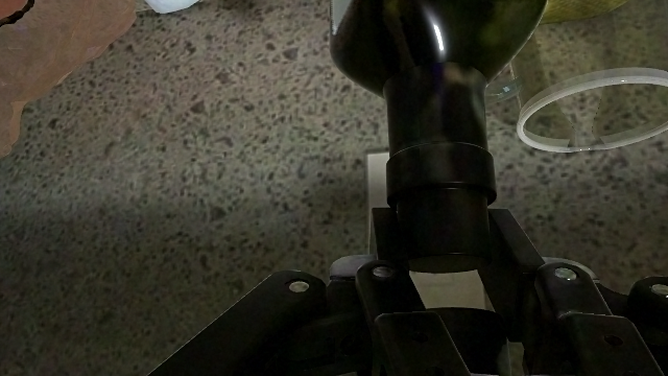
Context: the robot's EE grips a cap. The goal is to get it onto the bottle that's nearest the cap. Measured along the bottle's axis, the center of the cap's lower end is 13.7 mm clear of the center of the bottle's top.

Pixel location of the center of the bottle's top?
[444, 264]
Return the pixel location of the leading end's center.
[447, 319]
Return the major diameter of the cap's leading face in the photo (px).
113
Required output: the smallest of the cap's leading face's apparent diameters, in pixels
24
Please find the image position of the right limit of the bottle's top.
[492, 263]
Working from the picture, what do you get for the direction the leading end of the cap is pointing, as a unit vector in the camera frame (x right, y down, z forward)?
[0.02, -0.90, 0.43]
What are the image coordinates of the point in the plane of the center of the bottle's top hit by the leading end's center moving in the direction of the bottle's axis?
[443, 269]
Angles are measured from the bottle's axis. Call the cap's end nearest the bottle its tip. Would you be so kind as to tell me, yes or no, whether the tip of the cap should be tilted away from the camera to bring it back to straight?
No
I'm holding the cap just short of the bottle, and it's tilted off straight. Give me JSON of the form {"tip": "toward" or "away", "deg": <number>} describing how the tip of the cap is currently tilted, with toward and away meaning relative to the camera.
{"tip": "away", "deg": 6}
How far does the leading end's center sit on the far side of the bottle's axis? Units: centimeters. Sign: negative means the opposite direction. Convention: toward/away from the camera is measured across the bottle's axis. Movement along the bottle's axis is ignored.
0.54
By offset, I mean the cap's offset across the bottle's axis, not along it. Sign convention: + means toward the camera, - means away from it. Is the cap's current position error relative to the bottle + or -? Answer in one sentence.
The error is -.
